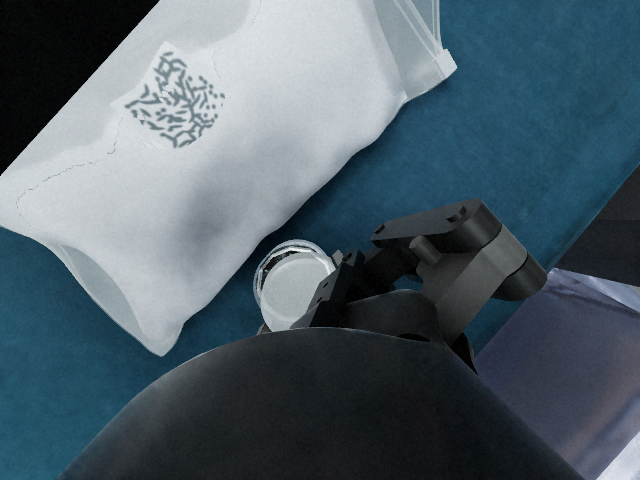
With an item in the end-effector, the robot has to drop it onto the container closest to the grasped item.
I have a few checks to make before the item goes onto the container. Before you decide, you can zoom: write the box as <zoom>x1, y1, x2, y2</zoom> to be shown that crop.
<zoom>190, 210, 390, 410</zoom>
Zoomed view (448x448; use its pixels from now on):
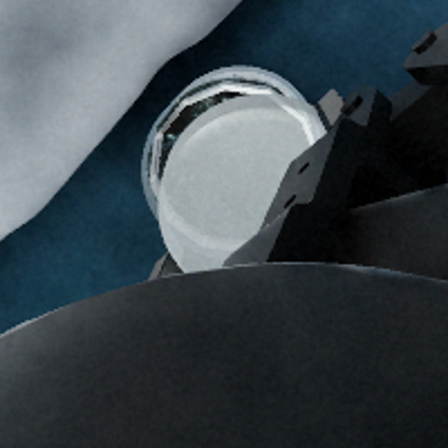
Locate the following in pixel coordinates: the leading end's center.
[262, 189]
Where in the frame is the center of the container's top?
[235, 170]
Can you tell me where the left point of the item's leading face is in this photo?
[162, 183]
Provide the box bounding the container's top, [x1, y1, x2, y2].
[150, 85, 320, 252]
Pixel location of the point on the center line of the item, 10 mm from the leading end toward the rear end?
[265, 204]
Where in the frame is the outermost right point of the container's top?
[320, 178]
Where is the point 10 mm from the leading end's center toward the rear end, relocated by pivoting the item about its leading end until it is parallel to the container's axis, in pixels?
[262, 201]
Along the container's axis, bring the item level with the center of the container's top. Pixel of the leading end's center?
[262, 186]
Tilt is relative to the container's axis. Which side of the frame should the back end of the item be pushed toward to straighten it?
Left
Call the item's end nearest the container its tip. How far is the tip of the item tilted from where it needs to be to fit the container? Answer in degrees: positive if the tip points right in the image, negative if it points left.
-5°
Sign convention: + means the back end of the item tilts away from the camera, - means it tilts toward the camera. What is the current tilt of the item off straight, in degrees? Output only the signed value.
+4
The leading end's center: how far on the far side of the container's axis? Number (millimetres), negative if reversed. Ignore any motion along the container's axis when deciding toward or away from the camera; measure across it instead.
4
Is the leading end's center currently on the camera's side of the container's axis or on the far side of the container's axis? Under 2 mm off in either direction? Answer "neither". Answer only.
far side
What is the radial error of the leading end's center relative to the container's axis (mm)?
9 mm
